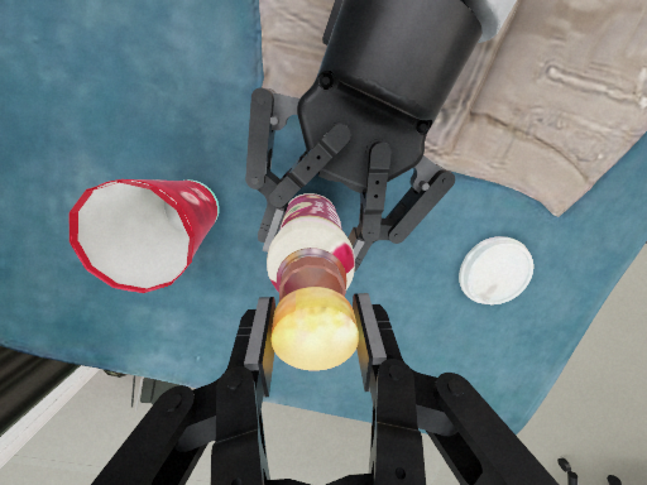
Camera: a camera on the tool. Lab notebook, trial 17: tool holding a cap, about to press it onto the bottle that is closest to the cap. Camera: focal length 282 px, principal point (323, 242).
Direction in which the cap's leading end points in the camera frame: [-0.05, -0.43, 0.90]
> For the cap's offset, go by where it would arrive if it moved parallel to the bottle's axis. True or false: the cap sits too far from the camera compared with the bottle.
True
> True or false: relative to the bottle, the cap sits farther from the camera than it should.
True
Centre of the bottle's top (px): (312, 295)
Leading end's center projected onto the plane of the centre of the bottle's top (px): (313, 312)
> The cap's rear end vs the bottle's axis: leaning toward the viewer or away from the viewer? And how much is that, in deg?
8.2° away
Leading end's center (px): (313, 317)
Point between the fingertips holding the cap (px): (314, 317)
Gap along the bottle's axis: 4.4 mm
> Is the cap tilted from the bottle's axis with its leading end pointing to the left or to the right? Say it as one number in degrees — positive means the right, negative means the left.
0.7
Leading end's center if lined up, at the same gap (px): (312, 300)
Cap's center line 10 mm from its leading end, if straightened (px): (314, 329)
